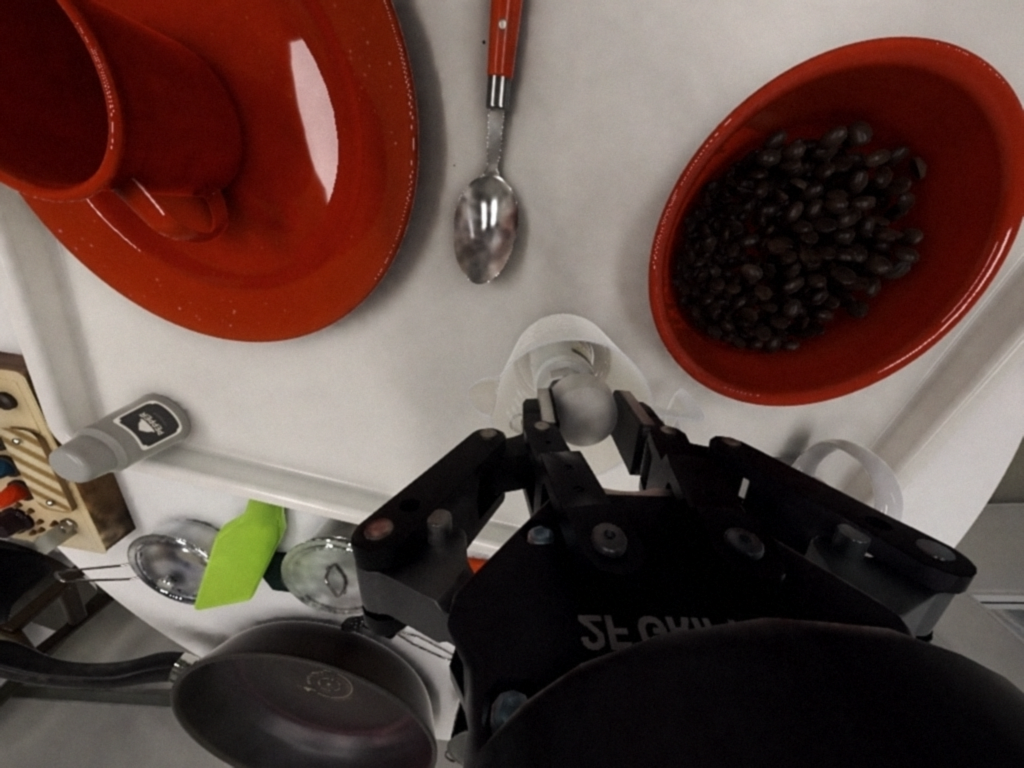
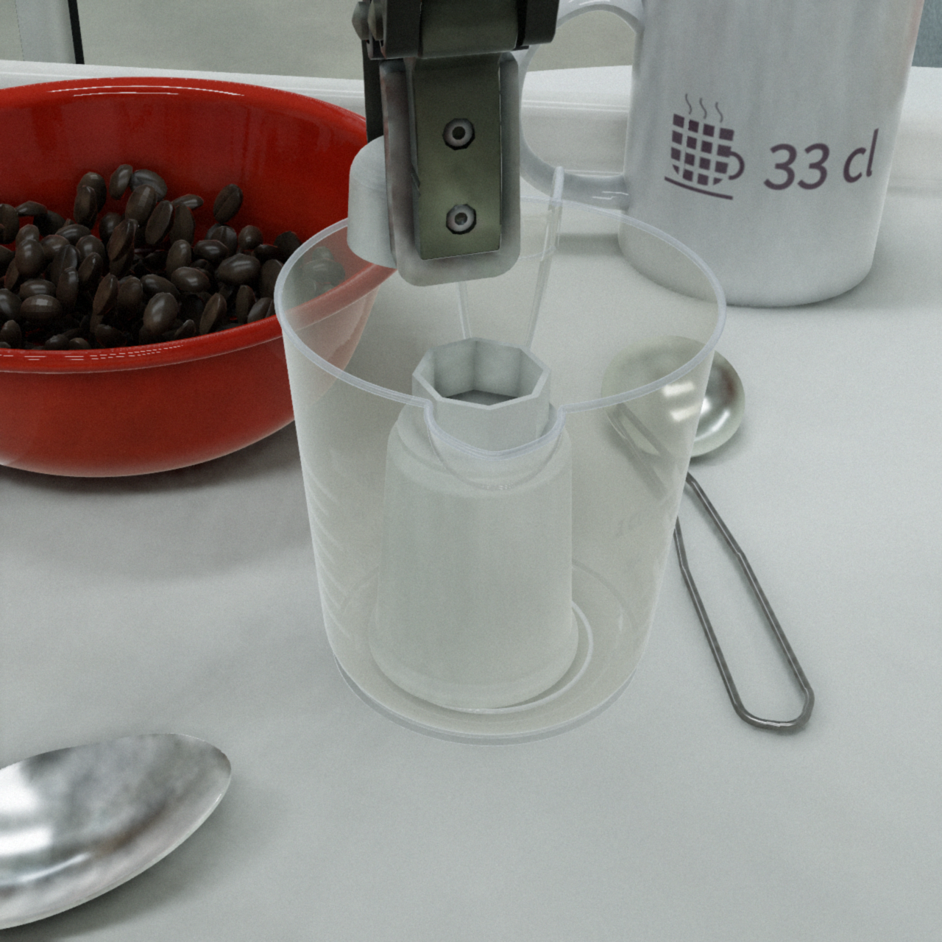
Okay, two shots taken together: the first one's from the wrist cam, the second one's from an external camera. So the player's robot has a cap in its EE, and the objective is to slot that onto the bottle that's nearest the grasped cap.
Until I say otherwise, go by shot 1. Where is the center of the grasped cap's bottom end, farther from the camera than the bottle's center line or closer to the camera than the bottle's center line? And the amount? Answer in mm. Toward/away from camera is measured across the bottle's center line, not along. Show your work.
Shot 1: leading end at (579, 405), bottle at (565, 395)
Shot 2: leading end at (435, 232), bottle at (482, 372)
Let g be the gap along the axis, d the offset away from shot 1's camera, and s the offset to the right in shot 1
s ≈ 6.1 mm
In shot 1 it looks 5.4 mm out along the axis: 0.44 g + 0.9 d - 0.03 s = 5.4
In shot 2 it looks 24.8 mm out along the axis: 0.85 g + 0.21 d + 0.48 s = 24.8
Solving: g = 27.5 mm, d = -7.3 mm
Answer: 7.3 mm closer
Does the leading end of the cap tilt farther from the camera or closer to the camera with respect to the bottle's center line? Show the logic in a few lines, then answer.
Leading end at (579, 405)
10 mm back along its center line: (583, 414)
If it were straight, that would be at (581, 416)
The difference has a component of 0.9 px closer to the camera
At about 1.96 px/mm, that's 0.9 / 1.96 = 0.5 mm
Its rear end leans asin(0.5 / 10) = 3° that way, so its leading end points farther from the camera
Answer: Farther
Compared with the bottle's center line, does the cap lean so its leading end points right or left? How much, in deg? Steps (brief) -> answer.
Leading end at (579, 405)
10 mm back along its center line: (583, 414)
If it were straight, that would be at (581, 416)
The difference has a component of 1.7 px right
At about 2.28 px/mm, that's 1.7 / 2.28 = 0.7 mm
Its rear end leans asin(0.7 / 10) = 4° that way, so its leading end points left
Answer: 4° left
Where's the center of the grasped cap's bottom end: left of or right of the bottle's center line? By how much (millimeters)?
6.1 mm right
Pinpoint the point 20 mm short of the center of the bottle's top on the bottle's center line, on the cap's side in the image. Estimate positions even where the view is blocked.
(568, 413)
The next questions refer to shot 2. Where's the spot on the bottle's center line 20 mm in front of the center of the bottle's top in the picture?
(485, 278)
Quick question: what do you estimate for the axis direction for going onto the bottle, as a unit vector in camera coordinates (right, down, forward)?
[-0.02, 0.82, 0.58]
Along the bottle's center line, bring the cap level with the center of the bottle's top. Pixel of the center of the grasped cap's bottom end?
(434, 363)
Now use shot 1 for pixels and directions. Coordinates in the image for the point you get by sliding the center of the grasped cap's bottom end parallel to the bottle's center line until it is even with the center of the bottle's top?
(574, 382)
